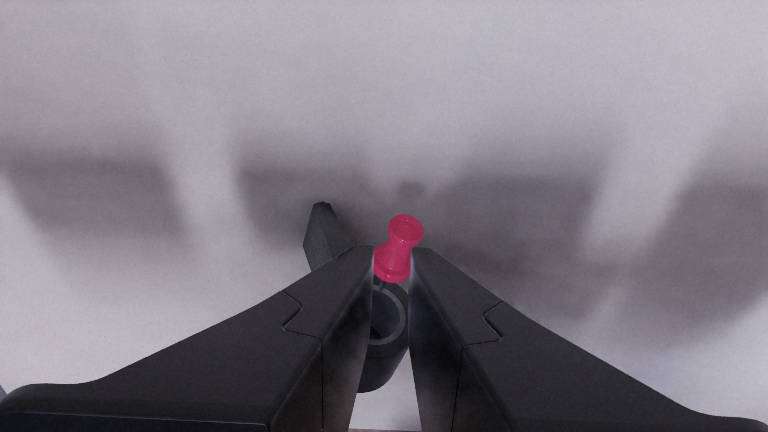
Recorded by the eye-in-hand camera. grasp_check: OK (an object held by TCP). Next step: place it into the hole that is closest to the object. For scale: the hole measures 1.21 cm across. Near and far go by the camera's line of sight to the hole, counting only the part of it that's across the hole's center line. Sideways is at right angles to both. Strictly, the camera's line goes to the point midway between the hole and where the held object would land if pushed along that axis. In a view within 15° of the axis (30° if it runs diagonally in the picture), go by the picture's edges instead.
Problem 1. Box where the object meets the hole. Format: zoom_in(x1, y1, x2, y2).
zoom_in(280, 200, 480, 400)
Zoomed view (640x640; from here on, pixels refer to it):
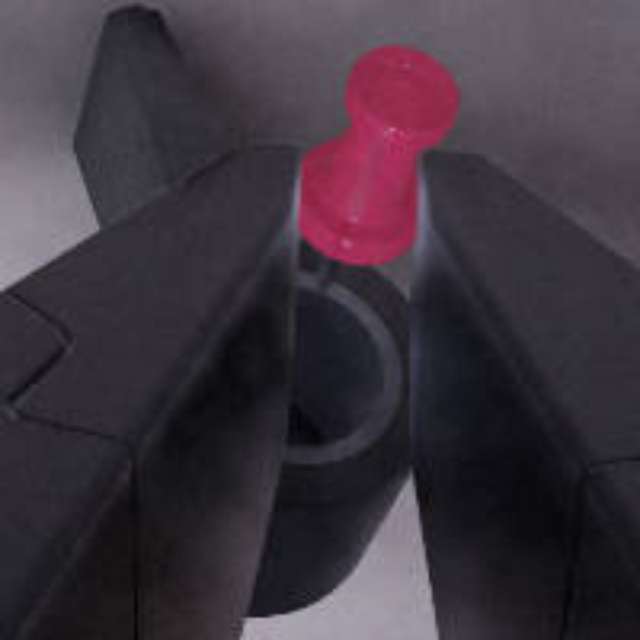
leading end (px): (315, 300)
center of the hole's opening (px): (294, 363)
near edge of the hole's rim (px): (261, 436)
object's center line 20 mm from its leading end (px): (391, 120)
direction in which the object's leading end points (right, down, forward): [-0.24, 0.63, 0.74]
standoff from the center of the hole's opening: 1 mm
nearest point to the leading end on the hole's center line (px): (298, 354)
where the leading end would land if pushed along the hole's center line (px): (311, 309)
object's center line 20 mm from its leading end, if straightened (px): (395, 123)
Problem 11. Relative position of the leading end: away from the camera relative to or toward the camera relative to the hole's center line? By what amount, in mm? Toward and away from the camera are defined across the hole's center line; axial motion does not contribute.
away, 5 mm
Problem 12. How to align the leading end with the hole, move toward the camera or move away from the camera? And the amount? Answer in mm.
toward, 5 mm
